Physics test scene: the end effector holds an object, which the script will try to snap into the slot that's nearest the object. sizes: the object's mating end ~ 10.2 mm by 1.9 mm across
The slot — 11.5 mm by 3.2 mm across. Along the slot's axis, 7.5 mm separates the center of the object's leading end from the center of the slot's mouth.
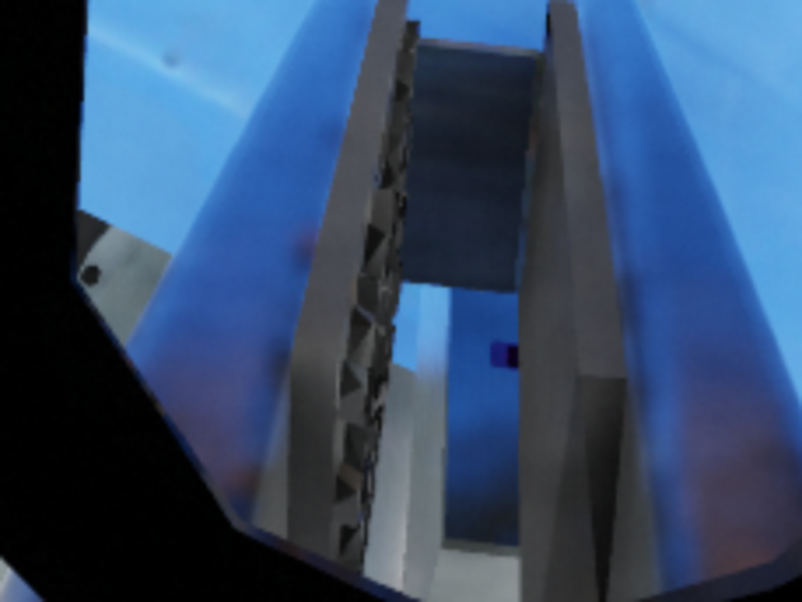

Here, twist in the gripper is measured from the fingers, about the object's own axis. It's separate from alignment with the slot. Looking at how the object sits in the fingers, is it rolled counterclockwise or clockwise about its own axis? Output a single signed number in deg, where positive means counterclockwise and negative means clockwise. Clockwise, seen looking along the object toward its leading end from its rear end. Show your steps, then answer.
Across its leading end, its midline runs from x=390, y=281 to x=522, y=295
Square in the fingers, that would run from x=390, y=282 to x=522, y=294
So it's rolled about 2° clockwise
So: -2

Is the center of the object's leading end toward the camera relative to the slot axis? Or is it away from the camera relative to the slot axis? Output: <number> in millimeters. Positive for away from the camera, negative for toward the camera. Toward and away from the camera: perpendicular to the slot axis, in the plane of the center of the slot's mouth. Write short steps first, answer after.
Leading end at x=456, y=288, slot at x=574, y=364
Gap along the axis ≈ 7.5 mm
Pushed straight in, it lands at x=440, y=368
Its miss has a component of 32.6 px toward the camera
Scale that way ≈ 6.79 px/mm
Offset = 32.6 / 6.79 = 4.8 mm
So: -4.8

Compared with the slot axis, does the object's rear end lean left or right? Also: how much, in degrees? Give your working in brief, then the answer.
Leading end at x=456, y=288
20 mm back along its center line: x=480, y=45
If it were straight, that would be at x=501, y=46
The difference has a component of 21.0 px left
At about 14.21 px/mm, that's 21.0 / 14.21 = 1.5 mm
Its rear end leans asin(1.5 / 20) = 4° that way, so its leading end points right
So: 4 degrees left

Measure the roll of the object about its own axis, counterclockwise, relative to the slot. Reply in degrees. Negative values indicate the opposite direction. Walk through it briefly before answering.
Across its leading end, its midline runs from x=390, y=281 to x=522, y=295
Matched to the slot, that would run from x=390, y=283 to x=522, y=293
So it's rolled about 3° clockwise
So: -3

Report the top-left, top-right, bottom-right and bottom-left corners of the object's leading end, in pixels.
x=391, y=278, x=522, y=292, x=521, y=297, x=390, y=283

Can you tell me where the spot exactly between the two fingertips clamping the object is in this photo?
x=468, y=139

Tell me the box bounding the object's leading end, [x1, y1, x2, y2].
[390, 278, 522, 297]

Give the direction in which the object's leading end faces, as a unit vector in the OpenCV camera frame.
[-0.07, 0.89, 0.46]

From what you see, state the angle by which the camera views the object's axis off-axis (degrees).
59
